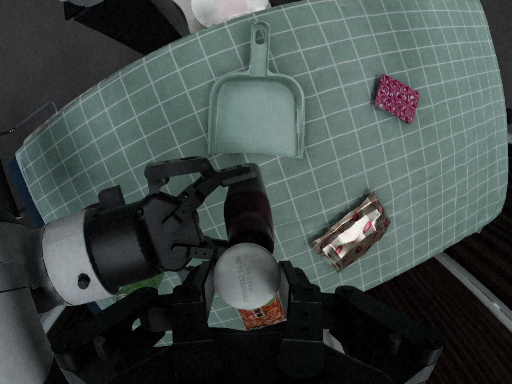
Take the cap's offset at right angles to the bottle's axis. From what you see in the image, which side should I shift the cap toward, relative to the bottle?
The right
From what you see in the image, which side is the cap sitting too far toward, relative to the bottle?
The left
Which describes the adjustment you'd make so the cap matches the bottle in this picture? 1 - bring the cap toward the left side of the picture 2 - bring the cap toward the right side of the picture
2
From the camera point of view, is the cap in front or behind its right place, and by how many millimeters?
Behind, 3.2 mm
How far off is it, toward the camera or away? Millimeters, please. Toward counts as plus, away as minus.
-3.2 mm
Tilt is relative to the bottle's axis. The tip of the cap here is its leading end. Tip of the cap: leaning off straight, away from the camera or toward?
Away
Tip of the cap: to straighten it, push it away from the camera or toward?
Toward
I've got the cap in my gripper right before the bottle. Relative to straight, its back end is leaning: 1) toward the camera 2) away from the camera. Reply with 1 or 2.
1
